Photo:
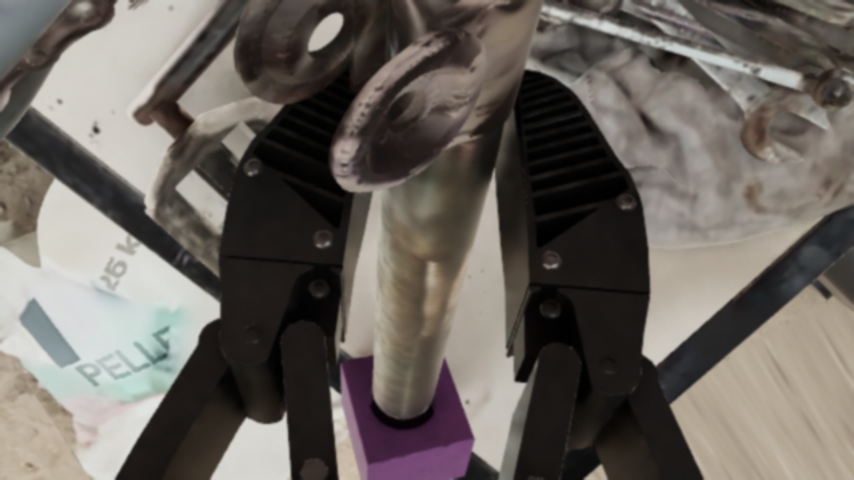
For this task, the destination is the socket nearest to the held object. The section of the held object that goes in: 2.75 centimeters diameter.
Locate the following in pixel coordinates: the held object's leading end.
(403, 389)
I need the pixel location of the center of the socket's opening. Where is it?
(403, 398)
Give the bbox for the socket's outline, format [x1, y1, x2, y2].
[368, 368, 437, 429]
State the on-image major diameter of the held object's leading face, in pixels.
61 px
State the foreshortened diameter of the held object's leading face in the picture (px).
59 px
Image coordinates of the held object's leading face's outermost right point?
(434, 392)
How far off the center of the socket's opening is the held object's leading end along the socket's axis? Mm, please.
11 mm
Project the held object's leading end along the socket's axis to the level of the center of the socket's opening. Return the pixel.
(402, 401)
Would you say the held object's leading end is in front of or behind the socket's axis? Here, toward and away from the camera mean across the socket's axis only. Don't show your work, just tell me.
In front
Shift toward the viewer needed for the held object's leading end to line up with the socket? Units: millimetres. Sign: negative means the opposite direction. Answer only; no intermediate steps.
-2
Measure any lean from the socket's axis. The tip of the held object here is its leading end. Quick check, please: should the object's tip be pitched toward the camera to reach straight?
Yes
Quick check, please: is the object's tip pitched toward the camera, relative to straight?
No
